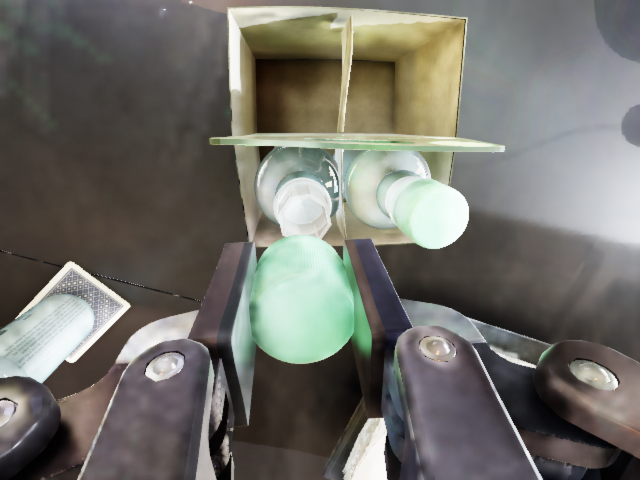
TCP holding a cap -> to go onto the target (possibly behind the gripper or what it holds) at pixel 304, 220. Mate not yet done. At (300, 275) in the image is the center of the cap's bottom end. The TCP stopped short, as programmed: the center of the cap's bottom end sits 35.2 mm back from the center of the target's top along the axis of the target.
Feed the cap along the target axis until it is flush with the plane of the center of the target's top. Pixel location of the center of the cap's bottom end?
(297, 236)

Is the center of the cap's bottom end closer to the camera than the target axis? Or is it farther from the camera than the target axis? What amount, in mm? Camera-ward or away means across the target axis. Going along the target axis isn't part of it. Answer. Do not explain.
Farther, 6 mm

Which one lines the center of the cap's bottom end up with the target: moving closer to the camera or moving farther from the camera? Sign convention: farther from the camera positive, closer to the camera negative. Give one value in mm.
-6

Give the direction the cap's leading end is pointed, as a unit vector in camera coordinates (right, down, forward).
[-0.08, -0.36, 0.93]

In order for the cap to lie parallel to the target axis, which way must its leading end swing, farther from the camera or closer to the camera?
Farther

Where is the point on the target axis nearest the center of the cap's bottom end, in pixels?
(310, 253)
